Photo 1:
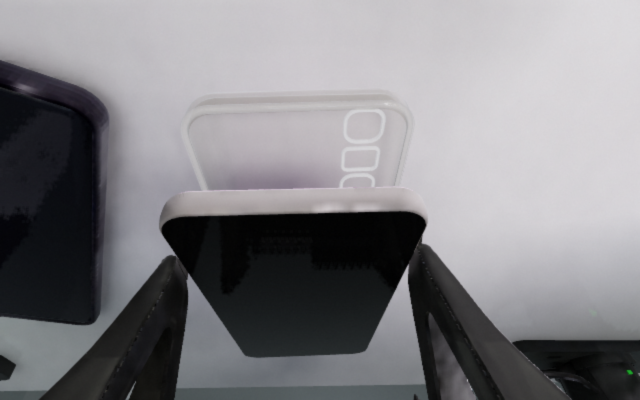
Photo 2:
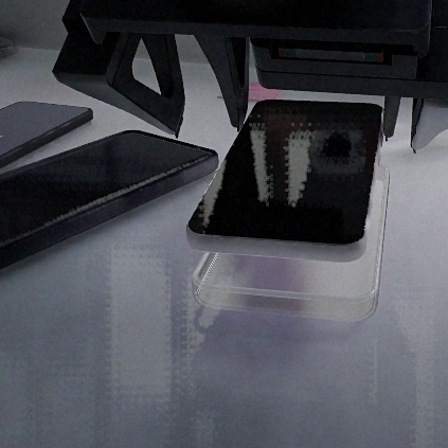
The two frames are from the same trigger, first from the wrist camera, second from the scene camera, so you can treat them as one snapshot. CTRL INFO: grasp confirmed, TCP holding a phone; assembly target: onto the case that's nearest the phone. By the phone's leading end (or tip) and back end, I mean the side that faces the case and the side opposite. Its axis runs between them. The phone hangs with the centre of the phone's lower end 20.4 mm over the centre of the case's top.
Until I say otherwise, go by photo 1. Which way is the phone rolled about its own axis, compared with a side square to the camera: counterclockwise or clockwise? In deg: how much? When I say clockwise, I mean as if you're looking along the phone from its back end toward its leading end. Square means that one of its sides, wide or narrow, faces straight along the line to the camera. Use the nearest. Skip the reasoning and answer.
1 deg counterclockwise
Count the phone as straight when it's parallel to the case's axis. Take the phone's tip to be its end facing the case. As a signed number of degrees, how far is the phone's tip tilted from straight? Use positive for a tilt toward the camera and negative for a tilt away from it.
+5°
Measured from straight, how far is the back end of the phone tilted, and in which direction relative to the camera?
5°, away from the camera
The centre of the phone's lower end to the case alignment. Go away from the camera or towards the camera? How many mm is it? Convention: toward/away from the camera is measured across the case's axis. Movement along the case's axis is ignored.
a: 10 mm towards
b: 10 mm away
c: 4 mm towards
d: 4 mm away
c
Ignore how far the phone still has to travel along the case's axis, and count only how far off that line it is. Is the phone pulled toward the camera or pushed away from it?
pushed
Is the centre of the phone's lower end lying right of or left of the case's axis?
Left
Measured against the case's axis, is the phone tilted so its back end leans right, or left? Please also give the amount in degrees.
1 deg left
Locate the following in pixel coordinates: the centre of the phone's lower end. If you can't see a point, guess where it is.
[302, 293]
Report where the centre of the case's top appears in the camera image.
[305, 248]
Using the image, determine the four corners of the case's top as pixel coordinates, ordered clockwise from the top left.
[167, 108], [423, 100], [369, 313], [249, 319]
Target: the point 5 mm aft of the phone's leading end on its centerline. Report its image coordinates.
[302, 305]
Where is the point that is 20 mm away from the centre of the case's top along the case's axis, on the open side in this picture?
[306, 288]
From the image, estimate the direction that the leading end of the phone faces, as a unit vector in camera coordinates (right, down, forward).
[-0.04, -0.79, 0.61]
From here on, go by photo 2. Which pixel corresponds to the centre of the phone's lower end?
[300, 174]
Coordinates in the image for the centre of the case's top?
[305, 212]
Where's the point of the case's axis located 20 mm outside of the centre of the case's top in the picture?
[305, 172]
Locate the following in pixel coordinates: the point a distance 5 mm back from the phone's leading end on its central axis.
[300, 164]
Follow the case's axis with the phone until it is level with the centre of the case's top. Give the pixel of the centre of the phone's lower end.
[300, 215]
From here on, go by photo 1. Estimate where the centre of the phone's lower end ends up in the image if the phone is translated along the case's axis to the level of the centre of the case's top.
[301, 253]
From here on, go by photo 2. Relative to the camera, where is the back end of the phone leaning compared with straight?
Toward the camera
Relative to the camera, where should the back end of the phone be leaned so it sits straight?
Away from the camera
